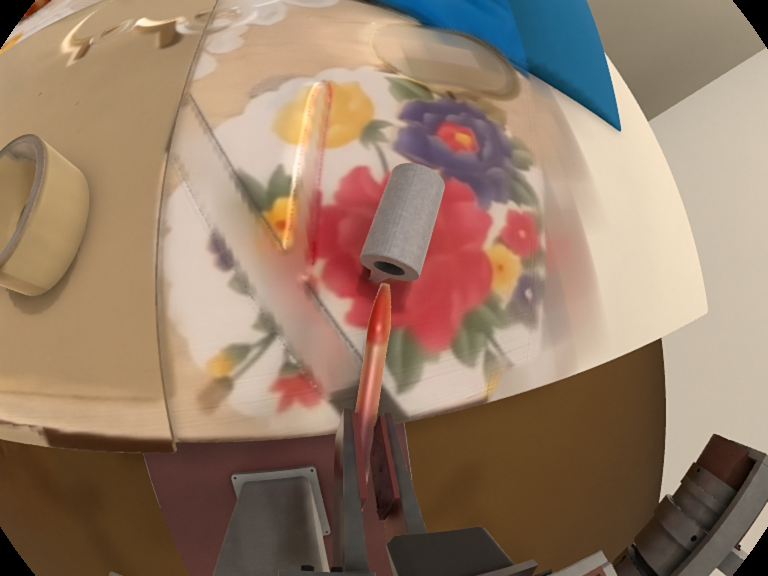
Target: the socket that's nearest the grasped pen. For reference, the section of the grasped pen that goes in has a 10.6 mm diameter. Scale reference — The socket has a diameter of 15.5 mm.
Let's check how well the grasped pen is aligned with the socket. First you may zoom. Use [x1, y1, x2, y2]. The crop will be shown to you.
[320, 230, 450, 360]
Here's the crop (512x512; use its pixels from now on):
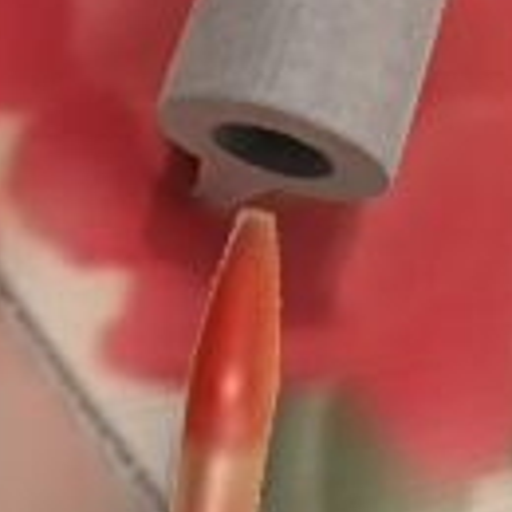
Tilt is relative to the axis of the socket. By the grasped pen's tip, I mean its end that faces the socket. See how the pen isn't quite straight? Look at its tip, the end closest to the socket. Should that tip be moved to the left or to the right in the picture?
Right
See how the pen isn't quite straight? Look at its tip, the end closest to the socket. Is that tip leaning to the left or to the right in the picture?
Left
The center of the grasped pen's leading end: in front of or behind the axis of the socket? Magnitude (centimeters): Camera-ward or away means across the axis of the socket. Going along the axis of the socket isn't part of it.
behind, 0.45 cm
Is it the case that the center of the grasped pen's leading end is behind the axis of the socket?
yes
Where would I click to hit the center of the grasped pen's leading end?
[257, 214]
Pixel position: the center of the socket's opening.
[272, 151]
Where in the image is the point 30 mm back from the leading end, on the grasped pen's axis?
[221, 461]
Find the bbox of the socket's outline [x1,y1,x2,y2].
[209, 122, 335, 179]
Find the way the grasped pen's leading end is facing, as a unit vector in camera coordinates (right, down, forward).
[0.14, -0.96, 0.23]
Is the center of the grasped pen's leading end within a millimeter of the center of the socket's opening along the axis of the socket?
no
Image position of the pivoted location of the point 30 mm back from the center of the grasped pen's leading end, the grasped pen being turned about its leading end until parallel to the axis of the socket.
[181, 451]
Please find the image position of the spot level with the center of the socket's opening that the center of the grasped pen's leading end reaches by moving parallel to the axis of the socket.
[274, 164]
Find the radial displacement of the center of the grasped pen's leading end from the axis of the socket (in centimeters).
0.45 cm
